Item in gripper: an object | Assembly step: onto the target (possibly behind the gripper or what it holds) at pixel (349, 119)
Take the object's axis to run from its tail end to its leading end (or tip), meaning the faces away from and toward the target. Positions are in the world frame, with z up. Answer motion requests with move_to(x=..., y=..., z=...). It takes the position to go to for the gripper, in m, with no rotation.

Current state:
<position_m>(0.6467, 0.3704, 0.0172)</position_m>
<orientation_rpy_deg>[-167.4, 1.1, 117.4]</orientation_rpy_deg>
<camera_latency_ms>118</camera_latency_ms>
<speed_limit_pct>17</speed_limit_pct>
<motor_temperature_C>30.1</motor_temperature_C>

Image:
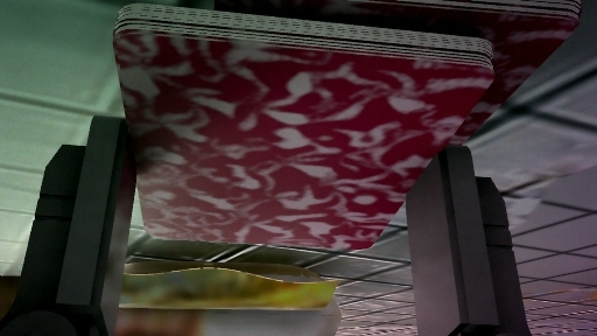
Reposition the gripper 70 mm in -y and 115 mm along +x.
move_to(x=0.7617, y=0.3004, z=0.0172)

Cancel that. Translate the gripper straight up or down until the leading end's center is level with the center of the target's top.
move_to(x=0.6467, y=0.3704, z=0.0090)
